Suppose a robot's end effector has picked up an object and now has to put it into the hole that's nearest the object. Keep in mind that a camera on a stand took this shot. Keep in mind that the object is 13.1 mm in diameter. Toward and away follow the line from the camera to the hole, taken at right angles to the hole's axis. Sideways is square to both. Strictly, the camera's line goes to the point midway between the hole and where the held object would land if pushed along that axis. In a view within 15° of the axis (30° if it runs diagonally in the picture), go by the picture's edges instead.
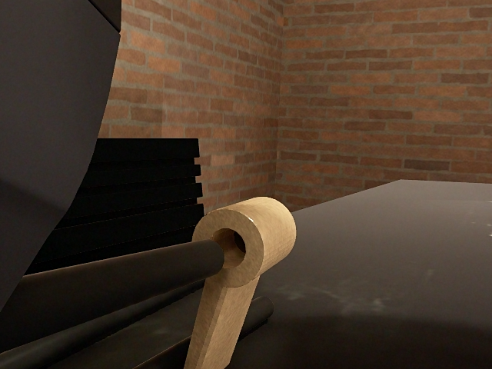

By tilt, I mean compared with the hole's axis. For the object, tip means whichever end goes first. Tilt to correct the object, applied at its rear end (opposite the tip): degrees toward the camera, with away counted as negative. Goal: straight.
-3°
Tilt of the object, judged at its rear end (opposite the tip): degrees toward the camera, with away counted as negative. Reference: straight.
3°
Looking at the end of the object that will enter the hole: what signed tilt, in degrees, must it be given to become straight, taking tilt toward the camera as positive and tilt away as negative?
3°
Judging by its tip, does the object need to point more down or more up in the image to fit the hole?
up
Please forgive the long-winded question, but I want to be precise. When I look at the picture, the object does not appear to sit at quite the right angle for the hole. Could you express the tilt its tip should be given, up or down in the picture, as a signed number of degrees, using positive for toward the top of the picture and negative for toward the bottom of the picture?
+5°
